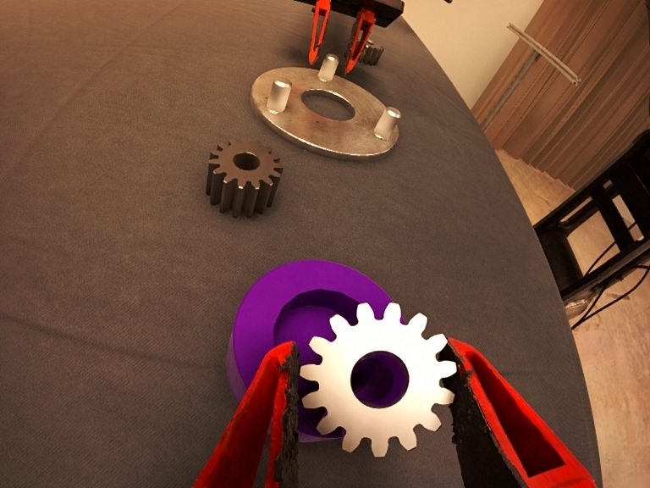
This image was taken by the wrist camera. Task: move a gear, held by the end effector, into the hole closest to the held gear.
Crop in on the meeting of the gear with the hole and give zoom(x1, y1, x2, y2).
zoom(210, 198, 500, 488)
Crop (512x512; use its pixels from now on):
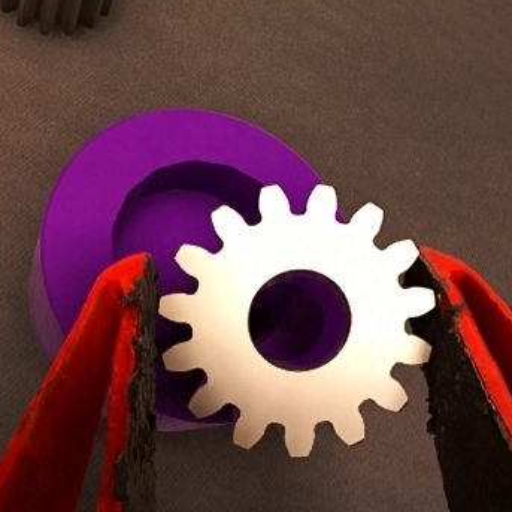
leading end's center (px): [284, 321]
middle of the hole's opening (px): [213, 252]
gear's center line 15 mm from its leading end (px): [292, 320]
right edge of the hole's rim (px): [305, 261]
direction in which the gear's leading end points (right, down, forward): [0.05, 0.40, 0.91]
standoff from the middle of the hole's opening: 10.5 mm
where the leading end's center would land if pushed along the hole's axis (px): [262, 333]
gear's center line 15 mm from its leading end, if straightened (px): [324, 301]
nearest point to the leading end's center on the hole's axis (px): [231, 234]

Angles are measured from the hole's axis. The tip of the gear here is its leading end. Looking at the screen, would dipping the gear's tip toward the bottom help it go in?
Yes

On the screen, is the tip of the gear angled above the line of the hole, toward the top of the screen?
Yes

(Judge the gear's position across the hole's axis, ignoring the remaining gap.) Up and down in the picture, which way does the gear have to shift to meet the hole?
Up

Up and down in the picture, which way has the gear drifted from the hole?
Down

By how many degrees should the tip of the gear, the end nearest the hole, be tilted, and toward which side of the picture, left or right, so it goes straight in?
21° to the left

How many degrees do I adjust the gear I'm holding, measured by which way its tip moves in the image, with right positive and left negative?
-21°
